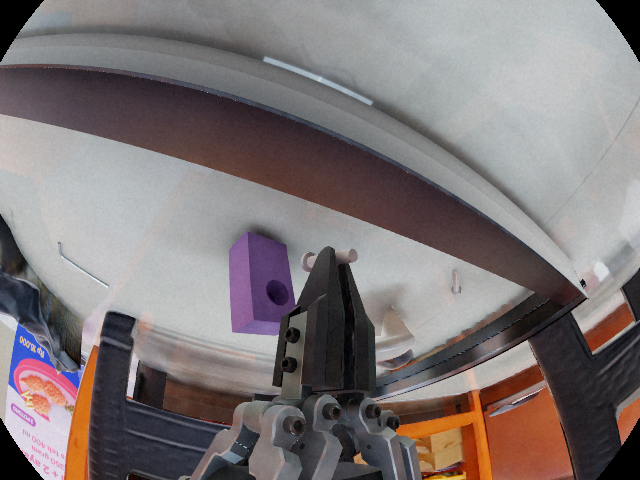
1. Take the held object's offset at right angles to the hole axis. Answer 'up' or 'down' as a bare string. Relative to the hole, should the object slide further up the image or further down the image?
down
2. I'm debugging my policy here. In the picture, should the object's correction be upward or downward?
Downward
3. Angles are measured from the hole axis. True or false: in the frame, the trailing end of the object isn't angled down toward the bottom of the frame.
False
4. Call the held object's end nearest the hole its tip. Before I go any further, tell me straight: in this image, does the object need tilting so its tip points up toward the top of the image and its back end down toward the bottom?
No
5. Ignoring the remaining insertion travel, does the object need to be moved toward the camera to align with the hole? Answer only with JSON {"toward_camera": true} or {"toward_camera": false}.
{"toward_camera": true}
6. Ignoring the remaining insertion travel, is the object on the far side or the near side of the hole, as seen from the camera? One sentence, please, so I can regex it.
It is on the far side.
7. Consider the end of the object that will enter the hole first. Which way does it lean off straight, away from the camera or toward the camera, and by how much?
Away from the camera, 20°
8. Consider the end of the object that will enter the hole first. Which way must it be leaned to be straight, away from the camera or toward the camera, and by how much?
Toward the camera, 20°
